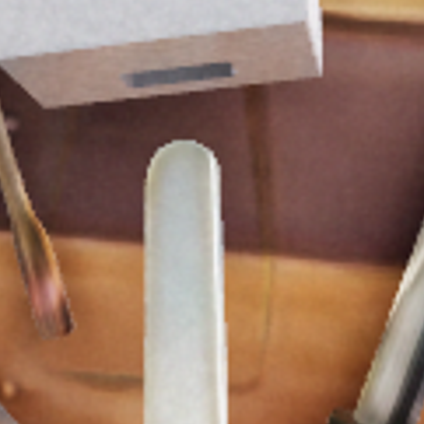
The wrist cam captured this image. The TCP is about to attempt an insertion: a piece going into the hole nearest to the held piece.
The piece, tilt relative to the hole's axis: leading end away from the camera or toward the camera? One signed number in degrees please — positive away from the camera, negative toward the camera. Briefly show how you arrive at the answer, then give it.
If it were straight, the piece would be seen about 76° from end-on
It's seen about 75° from end-on
Its rear end leans 76 - 75 = 1° toward the camera, so its leading end points away from the camera
So: 1

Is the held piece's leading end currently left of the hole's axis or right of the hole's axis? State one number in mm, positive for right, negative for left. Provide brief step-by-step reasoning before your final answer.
Leading end at [181, 142], hole at [178, 75]
Gap along the axis ≈ 12.2 mm
Pushed straight in, it lands at [178, 75]
Its miss has a component of 0.5 px right
Scale that way ≈ 5.48 px/mm
Offset = 0.5 / 5.48 = 0.1 mm
So: 0.1
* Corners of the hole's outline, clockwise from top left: [117, 74], [230, 61], [237, 76], [128, 88]
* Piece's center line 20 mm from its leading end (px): [183, 251]
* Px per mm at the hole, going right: 5.5
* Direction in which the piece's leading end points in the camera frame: [-0.02, -1.00, 0.02]
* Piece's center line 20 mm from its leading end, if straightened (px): [187, 251]
